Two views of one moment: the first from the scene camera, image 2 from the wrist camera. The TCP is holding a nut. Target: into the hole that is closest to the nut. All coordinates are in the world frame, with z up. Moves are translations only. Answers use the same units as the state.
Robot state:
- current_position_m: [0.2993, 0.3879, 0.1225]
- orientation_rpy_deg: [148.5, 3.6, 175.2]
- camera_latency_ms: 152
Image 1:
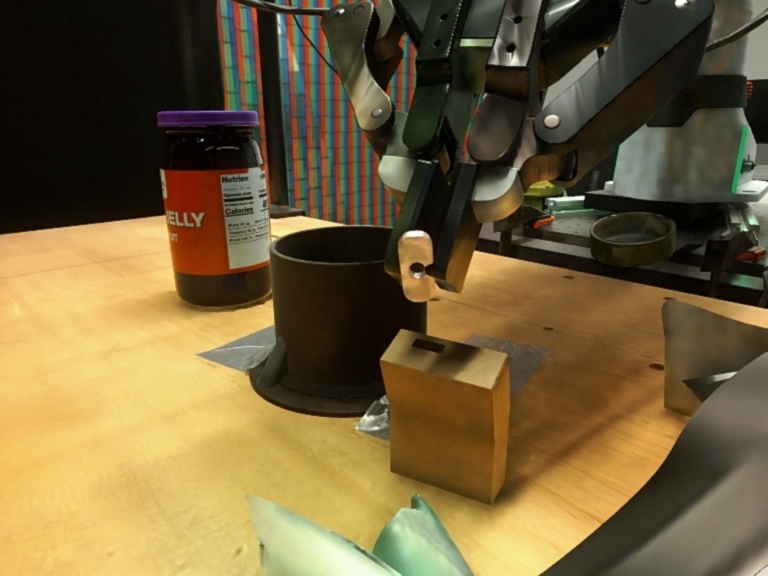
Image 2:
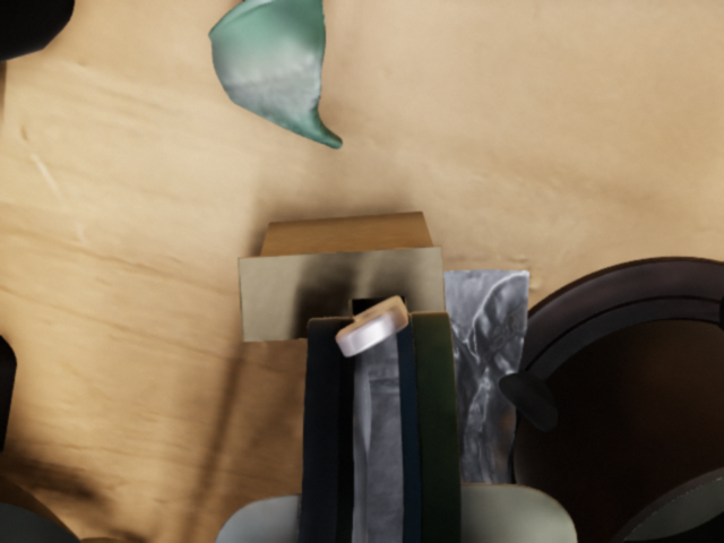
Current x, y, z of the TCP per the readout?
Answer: [0.2993, 0.3879, 0.1225]
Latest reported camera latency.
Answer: 152 ms
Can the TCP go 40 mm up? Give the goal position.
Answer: [0.2993, 0.3879, 0.1625]
